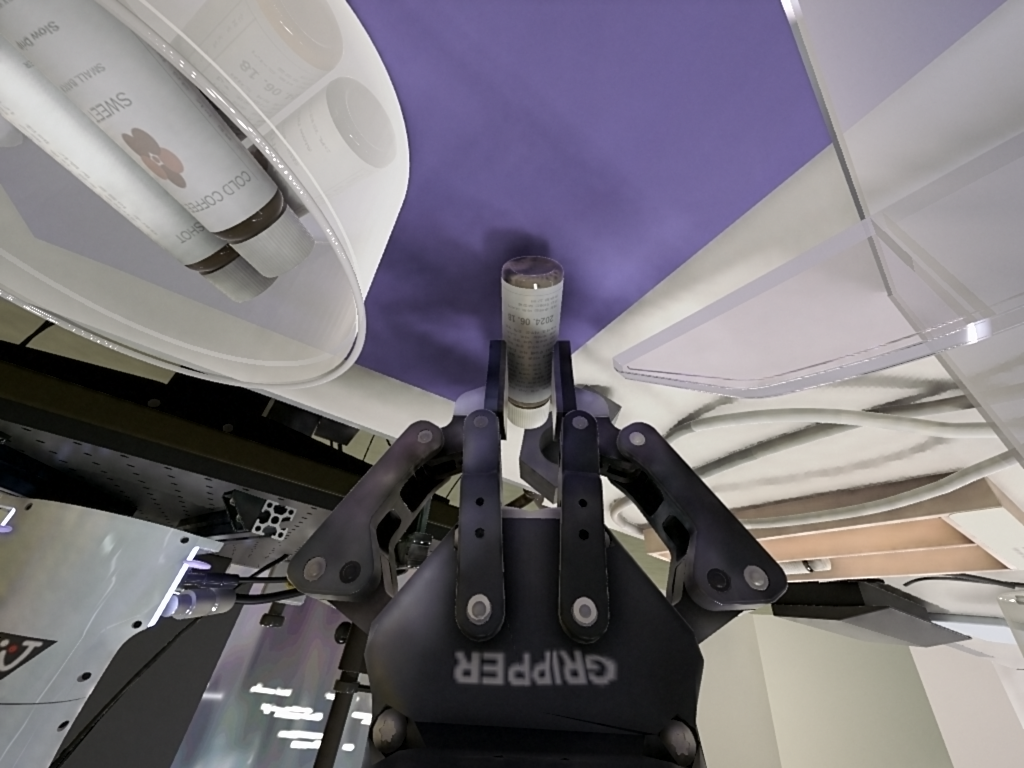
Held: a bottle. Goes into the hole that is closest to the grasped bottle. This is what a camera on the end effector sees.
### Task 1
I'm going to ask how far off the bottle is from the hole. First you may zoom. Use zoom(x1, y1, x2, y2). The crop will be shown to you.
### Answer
zoom(400, 230, 670, 500)
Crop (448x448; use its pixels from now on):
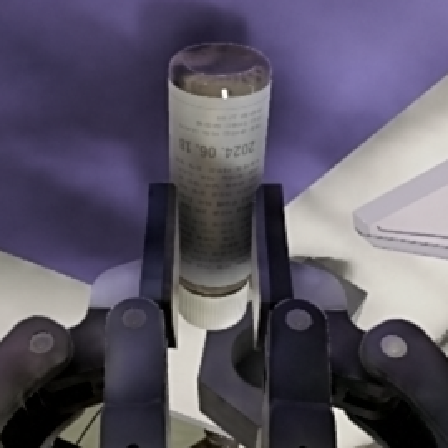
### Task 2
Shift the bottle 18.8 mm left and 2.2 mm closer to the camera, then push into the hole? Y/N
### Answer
No. That move goes the wrong way. Swing the bottle's rear end 17° closer to the camera, pivoting on its leading end. Shift the bottle 18.8 mm right and 2.2 mm closer to the camera. Then push it straight in.
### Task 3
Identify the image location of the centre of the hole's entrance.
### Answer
(267, 355)
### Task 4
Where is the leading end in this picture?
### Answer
(211, 306)
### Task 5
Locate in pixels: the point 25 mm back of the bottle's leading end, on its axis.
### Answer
(213, 241)
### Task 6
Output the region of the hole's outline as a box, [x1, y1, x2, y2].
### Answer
[230, 322, 304, 390]
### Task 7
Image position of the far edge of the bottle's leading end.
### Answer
(214, 283)
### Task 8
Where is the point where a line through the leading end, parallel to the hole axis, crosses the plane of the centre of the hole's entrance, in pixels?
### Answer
(212, 345)
